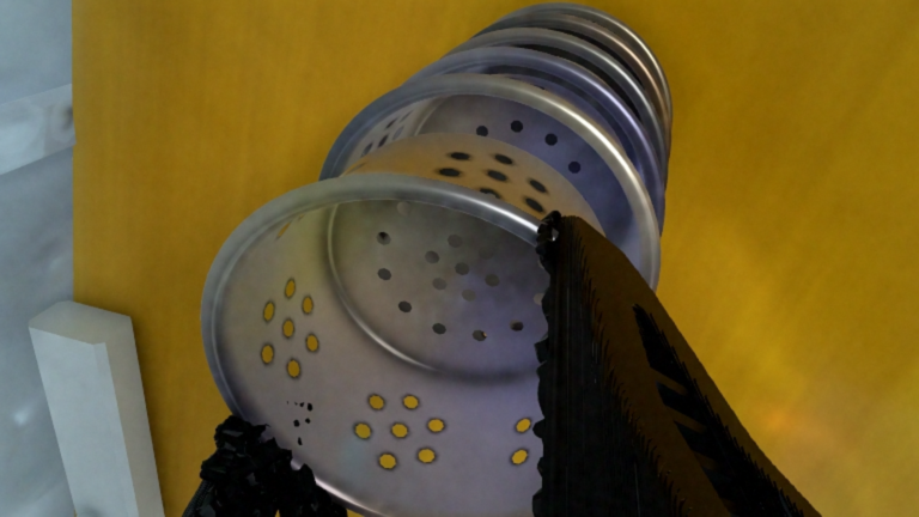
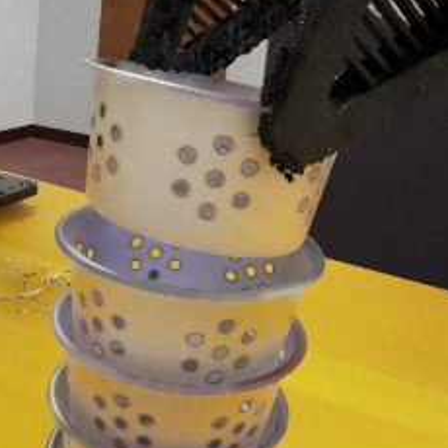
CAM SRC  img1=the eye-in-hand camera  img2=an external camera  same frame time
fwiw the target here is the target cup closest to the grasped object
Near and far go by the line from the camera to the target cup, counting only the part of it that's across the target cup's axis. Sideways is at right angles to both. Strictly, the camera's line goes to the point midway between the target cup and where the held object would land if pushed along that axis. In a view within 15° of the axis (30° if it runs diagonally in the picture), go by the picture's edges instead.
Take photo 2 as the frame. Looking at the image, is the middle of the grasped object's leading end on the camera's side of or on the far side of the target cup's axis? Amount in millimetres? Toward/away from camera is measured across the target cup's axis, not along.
camera's side, 1 mm
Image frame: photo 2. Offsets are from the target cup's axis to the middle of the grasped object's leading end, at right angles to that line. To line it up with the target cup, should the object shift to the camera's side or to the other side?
the other side
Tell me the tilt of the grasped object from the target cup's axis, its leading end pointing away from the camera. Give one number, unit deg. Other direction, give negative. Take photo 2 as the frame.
-3
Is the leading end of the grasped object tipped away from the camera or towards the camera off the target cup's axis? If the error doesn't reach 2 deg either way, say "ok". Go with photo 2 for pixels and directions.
towards
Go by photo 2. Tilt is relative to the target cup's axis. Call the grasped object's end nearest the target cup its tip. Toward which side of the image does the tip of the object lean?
Left
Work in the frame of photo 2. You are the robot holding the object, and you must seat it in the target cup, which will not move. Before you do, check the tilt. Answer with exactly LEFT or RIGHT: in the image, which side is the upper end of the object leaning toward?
RIGHT
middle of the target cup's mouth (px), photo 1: (474, 255)
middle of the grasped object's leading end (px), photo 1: (462, 267)
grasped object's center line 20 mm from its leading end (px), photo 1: (438, 327)
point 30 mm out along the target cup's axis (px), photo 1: (428, 332)
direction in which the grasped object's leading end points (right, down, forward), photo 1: [0.22, -0.53, 0.82]
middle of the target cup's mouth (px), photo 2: (191, 236)
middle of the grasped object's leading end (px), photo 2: (194, 218)
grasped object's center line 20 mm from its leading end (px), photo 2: (210, 146)
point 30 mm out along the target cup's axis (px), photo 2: (204, 128)
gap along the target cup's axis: 5 mm
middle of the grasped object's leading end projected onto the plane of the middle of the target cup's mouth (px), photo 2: (191, 237)
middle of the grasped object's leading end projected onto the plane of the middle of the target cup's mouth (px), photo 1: (470, 255)
